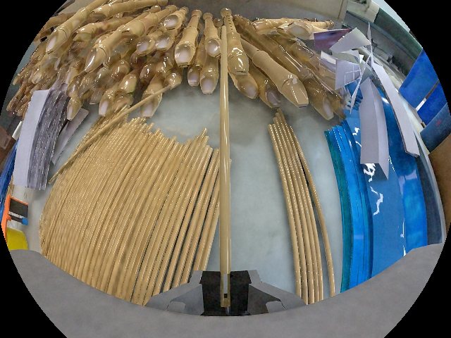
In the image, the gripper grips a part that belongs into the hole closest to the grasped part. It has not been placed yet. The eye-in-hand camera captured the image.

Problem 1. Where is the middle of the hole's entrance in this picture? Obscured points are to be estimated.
(237,308)

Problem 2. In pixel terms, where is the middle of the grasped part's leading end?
(225,305)

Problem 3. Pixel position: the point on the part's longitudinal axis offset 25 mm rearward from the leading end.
(225,267)

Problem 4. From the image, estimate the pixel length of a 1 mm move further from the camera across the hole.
1.2

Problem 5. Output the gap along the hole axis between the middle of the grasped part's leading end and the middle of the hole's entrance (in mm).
2.4

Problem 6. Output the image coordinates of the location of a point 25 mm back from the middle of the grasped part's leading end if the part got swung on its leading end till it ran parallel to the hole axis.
(225,275)

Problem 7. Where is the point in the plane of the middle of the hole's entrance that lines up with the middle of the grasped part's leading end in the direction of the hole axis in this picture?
(225,308)

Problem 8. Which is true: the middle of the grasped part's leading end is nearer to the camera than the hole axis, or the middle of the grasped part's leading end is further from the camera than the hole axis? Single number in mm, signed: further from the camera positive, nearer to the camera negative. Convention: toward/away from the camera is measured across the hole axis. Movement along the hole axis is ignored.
0.1

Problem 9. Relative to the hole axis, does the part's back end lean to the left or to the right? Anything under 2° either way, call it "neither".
neither

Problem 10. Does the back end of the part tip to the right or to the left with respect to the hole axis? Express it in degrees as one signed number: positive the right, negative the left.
-1

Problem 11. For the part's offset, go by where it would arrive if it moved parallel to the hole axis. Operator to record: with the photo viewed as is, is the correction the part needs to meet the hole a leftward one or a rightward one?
Rightward

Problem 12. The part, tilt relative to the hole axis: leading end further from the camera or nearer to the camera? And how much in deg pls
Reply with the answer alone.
21° nearer

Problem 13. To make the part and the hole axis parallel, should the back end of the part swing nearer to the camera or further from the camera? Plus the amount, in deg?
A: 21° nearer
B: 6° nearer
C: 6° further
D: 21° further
A
